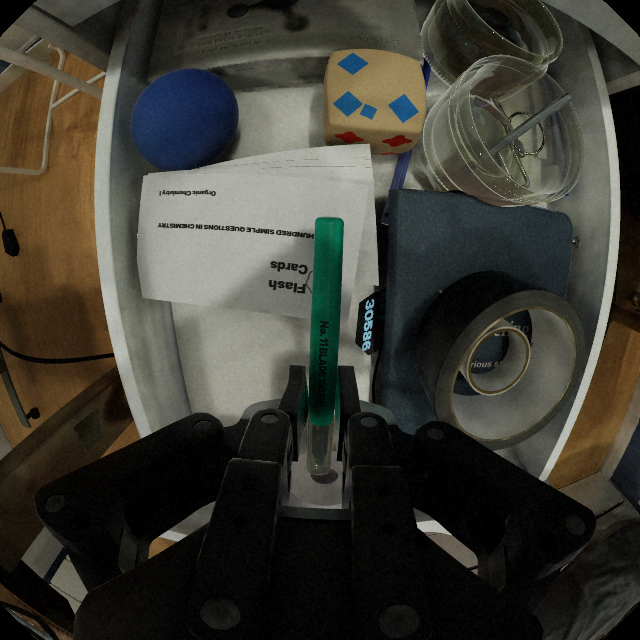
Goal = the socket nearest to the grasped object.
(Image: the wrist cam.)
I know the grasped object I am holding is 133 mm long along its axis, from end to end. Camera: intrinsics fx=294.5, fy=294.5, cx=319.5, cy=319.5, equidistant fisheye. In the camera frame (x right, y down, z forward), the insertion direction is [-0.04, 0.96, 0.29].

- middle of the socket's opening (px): (324, 475)
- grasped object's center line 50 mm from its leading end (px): (321, 409)
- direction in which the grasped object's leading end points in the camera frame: [-0.03, 0.91, 0.42]
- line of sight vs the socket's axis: 43.0°
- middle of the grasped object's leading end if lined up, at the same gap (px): (324, 471)
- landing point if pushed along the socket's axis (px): (318, 477)
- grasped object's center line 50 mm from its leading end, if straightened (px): (322, 400)
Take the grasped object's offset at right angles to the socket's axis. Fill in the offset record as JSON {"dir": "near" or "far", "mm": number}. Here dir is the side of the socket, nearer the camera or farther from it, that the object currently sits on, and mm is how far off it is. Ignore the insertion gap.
{"dir": "near", "mm": 1.6}
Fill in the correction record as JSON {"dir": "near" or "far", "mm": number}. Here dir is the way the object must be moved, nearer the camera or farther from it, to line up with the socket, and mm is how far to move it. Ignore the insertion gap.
{"dir": "far", "mm": 1.6}
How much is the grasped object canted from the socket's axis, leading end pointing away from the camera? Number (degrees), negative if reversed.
8.0
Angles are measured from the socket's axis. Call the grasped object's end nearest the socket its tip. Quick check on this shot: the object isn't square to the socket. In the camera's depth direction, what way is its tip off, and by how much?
Away from the camera, 8.0°
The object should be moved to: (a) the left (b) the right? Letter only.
b
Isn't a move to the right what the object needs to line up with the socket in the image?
Yes
